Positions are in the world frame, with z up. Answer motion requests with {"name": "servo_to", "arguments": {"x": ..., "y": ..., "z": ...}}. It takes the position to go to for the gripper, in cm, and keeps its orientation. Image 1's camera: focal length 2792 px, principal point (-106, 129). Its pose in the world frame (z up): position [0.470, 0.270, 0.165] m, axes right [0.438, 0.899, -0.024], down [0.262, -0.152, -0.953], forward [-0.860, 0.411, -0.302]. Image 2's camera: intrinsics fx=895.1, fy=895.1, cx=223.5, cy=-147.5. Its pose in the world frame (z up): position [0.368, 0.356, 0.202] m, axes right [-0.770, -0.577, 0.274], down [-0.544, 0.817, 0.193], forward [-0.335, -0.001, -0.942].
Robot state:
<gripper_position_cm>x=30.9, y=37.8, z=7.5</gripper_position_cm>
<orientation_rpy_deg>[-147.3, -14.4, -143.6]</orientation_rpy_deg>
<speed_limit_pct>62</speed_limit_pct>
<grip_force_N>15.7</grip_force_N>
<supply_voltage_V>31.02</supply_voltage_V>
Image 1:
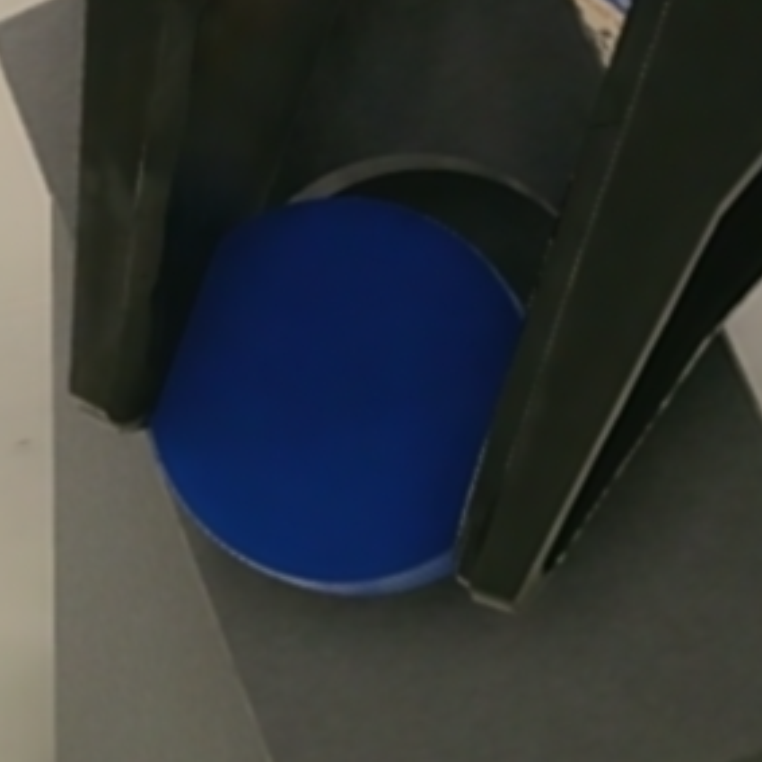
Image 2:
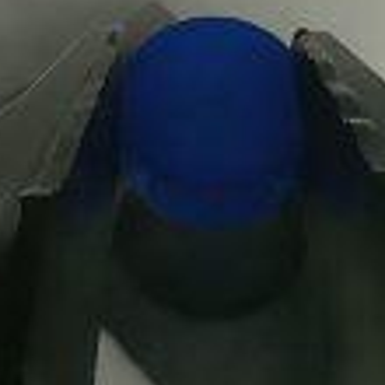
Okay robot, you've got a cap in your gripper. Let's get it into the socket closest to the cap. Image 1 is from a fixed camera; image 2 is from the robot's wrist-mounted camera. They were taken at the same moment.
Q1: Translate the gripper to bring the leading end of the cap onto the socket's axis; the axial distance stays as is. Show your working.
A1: Now at x=30.9, y=37.8, z=7.5
Move by x=-0.1, y=0.4, z=0.6
x: 30.9 - 0.1 = 30.8
y: 37.8 + 0.4 = 38.2
z: 7.5 + 0.6 = 8.1
Answer: {"name": "servo_to", "arguments": {"x": 30.8, "y": 38.2, "z": 8.1}}
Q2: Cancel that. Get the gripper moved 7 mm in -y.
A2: {"name": "servo_to", "arguments": {"x": 30.9, "y": 37.1, "z": 7.5}}
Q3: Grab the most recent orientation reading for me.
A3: [-147.3, -14.4, -143.6]
